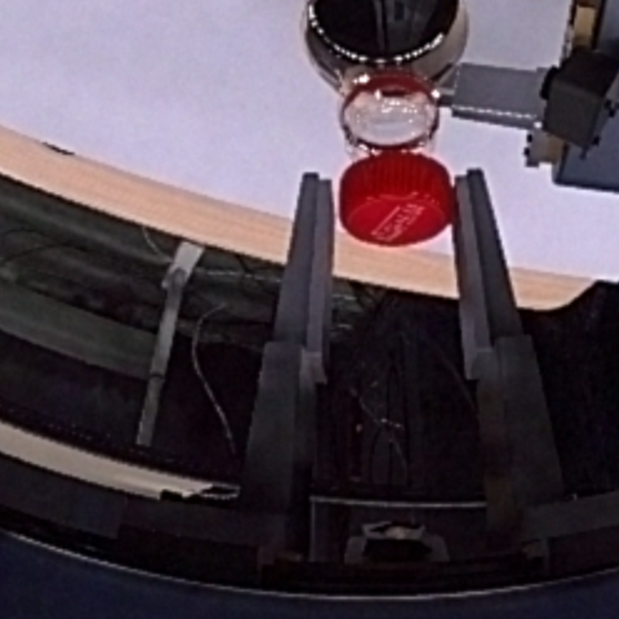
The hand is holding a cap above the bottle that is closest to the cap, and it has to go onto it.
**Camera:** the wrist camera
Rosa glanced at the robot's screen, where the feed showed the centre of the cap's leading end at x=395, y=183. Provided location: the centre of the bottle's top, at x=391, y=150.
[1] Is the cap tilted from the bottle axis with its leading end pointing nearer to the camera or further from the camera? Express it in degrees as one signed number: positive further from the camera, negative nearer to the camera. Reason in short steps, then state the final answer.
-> If it were straight, the cap would be seen about 50° from end-on
It's seen about 56° from end-on
Its tail end leans 56 - 50 = 6° further from the camera, so its leading end points nearer to the camera
Answer: -6

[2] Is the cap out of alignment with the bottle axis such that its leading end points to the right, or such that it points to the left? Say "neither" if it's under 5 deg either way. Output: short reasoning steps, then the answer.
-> Leading end at x=395, y=183
10 mm back along its center line: x=396, y=214
If it were straight, that would be at x=396, y=212
The difference has a component of 0.9 px to the left
At about 3.93 px/mm, that's 0.9 / 3.93 = 0.2 mm
Its tail end leans asin(0.2 / 10) = 1° that way, so its leading end points to the right
Answer: neither

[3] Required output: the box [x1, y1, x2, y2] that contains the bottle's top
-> [347, 118, 435, 178]

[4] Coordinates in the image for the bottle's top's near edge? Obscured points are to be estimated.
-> x=390, y=118

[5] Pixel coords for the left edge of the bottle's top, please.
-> x=347, y=152

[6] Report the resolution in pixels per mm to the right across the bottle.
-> 3.5

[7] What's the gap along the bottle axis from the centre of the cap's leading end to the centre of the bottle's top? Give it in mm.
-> 14.0 mm

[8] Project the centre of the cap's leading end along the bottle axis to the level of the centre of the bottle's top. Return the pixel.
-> x=392, y=145
